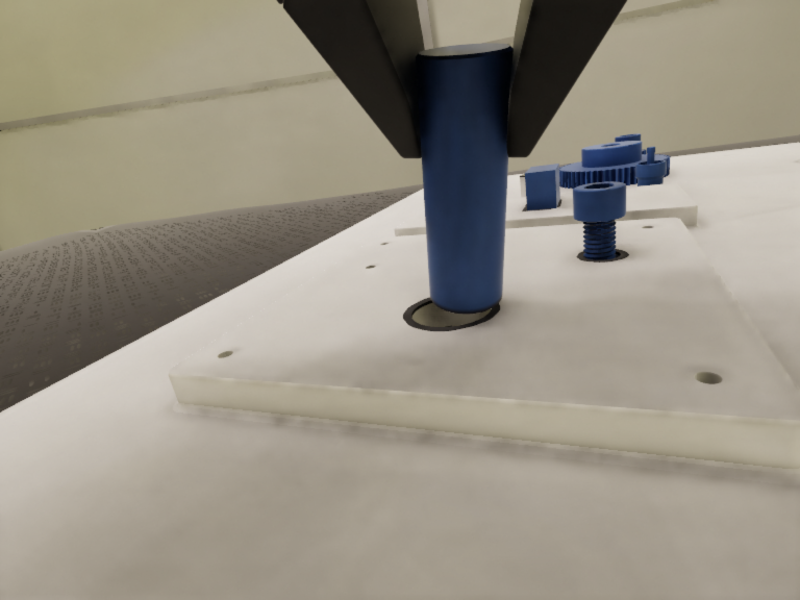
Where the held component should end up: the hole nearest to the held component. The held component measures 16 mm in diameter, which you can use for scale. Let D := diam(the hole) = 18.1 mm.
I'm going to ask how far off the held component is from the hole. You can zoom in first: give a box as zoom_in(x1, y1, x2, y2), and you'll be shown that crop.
zoom_in(350, 0, 770, 420)
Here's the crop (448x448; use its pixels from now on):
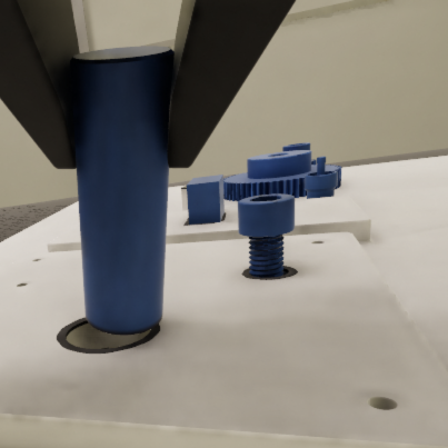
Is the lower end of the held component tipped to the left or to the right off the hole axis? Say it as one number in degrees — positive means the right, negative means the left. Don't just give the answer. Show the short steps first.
Lower end at [123, 314]
30 mm back along its center line: [122, 172]
If it were straight, that would be at [106, 166]
The difference has a component of 13.9 px to the right
At about 5.56 px/mm, that's 13.9 / 5.56 = 2.5 mm
Its upper end leans asin(2.5 / 30) = 5° that way, so its lower end points to the left
Final answer: -5
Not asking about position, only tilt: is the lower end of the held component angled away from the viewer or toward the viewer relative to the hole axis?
Away
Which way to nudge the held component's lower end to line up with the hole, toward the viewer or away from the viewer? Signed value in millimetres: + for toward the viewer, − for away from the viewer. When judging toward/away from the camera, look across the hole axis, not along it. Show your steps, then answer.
Lower end at [123, 314], hole at [107, 330]
Gap along the axis ≈ 3.3 mm
Pushed straight in, it lands at [125, 329]
Its miss has a component of 0.5 px toward the viewer
Scale that way ≈ 1.78 px/mm
Offset = 0.5 / 1.78 = 0.3 mm
Final answer: -0.3
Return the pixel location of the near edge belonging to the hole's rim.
[109, 348]
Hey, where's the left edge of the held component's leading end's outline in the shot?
[85, 316]
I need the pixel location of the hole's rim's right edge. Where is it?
[151, 325]
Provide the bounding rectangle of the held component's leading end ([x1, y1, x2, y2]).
[85, 295, 162, 337]
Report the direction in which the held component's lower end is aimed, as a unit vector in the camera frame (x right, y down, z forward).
[0.09, 0.83, 0.55]
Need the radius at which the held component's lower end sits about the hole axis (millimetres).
3.7 mm
